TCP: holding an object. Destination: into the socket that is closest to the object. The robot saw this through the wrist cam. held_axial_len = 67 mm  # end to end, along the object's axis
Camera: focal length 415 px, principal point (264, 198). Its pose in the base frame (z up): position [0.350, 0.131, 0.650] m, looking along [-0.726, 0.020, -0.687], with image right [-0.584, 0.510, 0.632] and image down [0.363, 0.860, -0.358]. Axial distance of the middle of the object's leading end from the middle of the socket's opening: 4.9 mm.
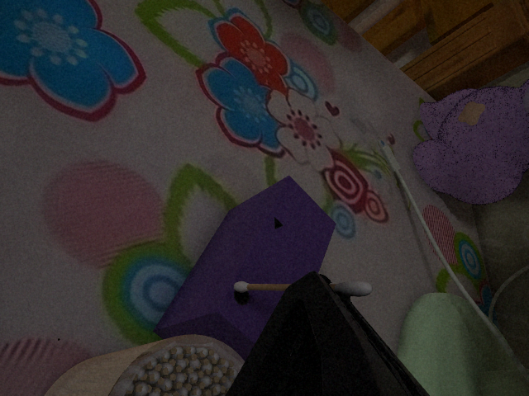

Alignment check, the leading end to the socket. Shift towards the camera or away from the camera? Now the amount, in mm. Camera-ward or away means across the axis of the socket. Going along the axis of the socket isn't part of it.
5 mm away
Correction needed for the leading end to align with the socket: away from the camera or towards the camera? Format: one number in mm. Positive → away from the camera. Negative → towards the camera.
5
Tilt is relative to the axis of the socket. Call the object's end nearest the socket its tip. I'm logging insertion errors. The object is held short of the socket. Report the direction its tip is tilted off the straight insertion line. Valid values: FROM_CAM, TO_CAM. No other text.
FROM_CAM
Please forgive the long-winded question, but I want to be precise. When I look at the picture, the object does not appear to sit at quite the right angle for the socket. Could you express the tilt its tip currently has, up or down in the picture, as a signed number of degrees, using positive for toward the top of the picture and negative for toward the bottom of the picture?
+10°
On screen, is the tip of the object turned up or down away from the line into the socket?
up
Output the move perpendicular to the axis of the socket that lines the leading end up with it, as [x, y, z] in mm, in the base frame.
[-3.9, 5.3, 0.0]
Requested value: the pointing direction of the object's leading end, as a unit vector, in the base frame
[-0.20, -0.13, -0.97]
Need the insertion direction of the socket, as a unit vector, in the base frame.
[0.00, 0.00, -1.00]
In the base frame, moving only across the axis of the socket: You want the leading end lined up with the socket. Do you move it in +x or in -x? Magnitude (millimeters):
4 mm -x
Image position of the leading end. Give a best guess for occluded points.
(235, 286)
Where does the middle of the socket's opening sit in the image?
(241, 295)
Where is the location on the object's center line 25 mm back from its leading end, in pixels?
(273, 287)
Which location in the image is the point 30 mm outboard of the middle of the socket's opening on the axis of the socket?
(293, 278)
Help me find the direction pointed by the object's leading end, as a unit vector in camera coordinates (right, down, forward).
[-0.56, 0.16, 0.81]
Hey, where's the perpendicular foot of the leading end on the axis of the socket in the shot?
(249, 293)
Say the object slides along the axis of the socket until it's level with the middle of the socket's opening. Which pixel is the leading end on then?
(228, 289)
